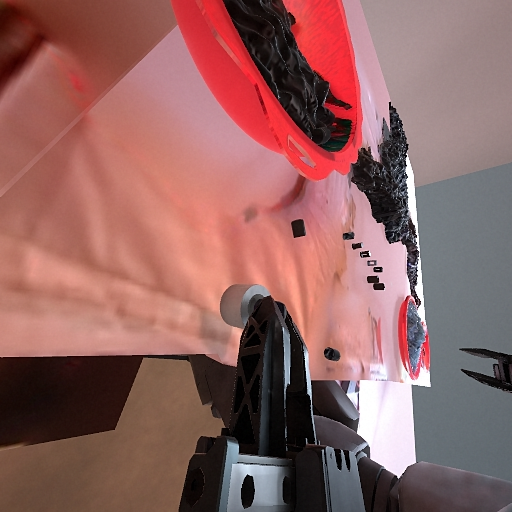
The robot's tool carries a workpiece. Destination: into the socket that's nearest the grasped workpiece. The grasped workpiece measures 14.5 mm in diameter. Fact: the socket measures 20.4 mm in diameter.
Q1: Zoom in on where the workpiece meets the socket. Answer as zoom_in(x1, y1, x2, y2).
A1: zoom_in(200, 250, 300, 350)
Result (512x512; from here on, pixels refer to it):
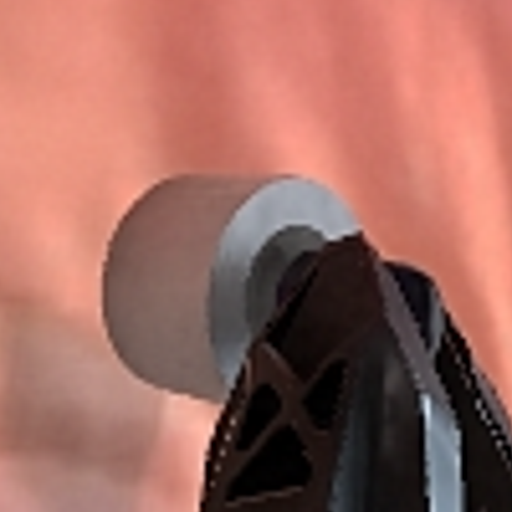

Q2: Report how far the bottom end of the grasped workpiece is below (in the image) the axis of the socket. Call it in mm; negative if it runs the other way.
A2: 0
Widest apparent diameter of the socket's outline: 142 px
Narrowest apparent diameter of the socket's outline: 97 px
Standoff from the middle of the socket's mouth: 6 mm
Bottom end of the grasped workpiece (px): (311, 300)
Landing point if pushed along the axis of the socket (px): (284, 297)

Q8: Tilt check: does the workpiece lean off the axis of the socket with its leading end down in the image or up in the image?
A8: Up

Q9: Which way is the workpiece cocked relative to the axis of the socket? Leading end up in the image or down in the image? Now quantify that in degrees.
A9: Up, 3 degrees
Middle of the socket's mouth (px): (295, 295)
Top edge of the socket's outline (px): (304, 224)

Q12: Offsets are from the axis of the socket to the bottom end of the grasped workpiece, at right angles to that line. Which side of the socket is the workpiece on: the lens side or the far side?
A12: the lens side

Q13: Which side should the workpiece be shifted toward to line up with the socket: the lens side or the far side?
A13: the far side
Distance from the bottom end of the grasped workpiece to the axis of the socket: 2 mm
